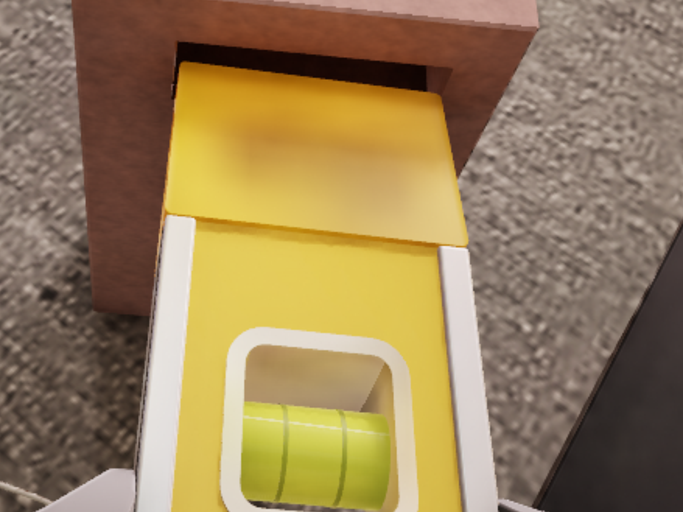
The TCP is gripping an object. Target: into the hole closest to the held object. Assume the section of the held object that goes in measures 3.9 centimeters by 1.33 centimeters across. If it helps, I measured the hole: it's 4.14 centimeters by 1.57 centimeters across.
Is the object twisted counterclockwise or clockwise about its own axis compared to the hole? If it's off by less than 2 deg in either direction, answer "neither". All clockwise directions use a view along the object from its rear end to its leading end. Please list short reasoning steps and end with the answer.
Across its leading end, its midline runs from (177, 77) to (433, 109)
Matched to the hole, that would run from (177, 81) to (434, 105)
So it's rolled about 3° clockwise
So: clockwise
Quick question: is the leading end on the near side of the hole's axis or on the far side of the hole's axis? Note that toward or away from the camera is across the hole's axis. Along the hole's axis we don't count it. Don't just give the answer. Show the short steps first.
Leading end at (307, 93), hole at (308, 84)
Gap along the axis ≈ 2.9 mm
Pushed straight in, it lands at (307, 78)
Its miss has a component of 6.1 px to the near side
Scale that way ≈ 3.7 px/mm
Offset = 6.1 / 3.7 = 1.6 mm
So: near side
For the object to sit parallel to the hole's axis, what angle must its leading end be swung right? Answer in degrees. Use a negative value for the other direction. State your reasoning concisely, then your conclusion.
Leading end at (307, 93)
50 mm back along its center line: (306, 410)
If it were straight, that would be at (299, 430)
The difference has a component of 6.9 px right
At about 8.25 px/mm, that's 6.9 / 8.25 = 0.8 mm
Its rear end leans asin(0.8 / 50) = 1° that way, so its leading end points left
So: +1
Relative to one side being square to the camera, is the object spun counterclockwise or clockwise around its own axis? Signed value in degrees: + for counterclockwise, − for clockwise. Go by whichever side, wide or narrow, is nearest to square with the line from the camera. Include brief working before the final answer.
Across its leading end, its midline runs from (177, 77) to (433, 109)
Square to the camera, that would run from (177, 93) to (437, 93)
So it's rolled about 11° clockwise
So: -11
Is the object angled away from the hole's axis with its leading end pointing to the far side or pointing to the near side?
far side
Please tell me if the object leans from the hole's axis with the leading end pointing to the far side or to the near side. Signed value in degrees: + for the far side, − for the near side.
+8
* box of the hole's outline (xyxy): [171, 40, 453, 123]
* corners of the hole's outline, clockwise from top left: (175, 40), (453, 68), (429, 123), (171, 99)
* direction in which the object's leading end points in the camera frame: [0.02, -0.74, 0.67]
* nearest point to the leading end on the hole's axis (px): (307, 99)
